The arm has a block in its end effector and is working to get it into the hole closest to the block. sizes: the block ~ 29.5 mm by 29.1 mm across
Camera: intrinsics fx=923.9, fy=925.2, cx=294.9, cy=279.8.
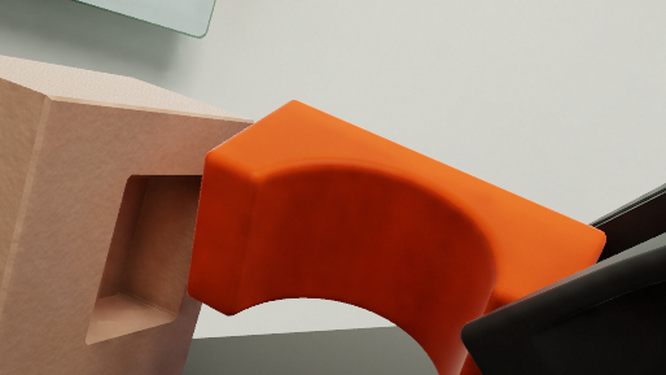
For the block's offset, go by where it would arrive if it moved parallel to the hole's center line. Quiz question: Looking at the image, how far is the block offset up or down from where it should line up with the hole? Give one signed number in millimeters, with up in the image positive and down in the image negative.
+16 mm
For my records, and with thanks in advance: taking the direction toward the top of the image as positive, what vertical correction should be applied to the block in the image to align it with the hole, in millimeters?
-16 mm
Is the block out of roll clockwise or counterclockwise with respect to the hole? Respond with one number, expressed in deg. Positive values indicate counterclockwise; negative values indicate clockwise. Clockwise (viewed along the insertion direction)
23
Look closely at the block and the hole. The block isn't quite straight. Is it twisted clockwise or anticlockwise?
anticlockwise
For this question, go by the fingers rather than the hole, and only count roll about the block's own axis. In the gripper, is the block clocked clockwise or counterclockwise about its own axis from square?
Counterclockwise
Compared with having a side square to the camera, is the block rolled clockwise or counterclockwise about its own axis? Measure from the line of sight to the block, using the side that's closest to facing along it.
Counterclockwise
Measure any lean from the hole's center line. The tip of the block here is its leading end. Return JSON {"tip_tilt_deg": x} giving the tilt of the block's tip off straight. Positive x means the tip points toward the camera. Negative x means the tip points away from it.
{"tip_tilt_deg": 2}
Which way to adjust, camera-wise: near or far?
Near.
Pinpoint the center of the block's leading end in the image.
[238, 194]
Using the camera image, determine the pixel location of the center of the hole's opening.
[154, 255]
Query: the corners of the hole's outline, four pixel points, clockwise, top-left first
[128, 174], [217, 174], [175, 320], [83, 346]
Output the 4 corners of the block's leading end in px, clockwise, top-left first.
[201, 151], [293, 94], [266, 228], [182, 296]
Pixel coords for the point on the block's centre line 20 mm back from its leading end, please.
[335, 240]
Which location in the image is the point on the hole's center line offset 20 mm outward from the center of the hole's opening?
[248, 295]
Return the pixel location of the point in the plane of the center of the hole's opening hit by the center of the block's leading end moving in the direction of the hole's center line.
[190, 175]
